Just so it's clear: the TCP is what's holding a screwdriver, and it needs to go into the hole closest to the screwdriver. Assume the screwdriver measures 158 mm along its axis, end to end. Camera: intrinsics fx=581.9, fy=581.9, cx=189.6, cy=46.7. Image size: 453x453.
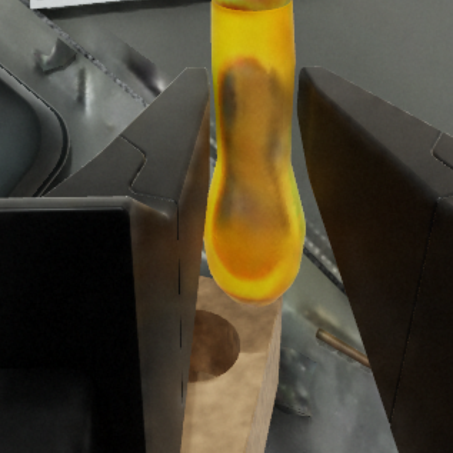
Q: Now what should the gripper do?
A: Swing the screwdriver's tail end 6 degrees to the far side, pivoting on its leading end. Move the screwdriver 13.6 mm left and 4.5 mm to the far side. Then guide it straight in.
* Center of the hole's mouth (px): (191, 342)
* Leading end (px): (252, 287)
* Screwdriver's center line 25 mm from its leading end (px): (254, 192)
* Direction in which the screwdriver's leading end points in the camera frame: [0.03, 0.93, 0.38]
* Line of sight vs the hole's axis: 47 degrees
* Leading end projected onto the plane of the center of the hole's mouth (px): (250, 360)
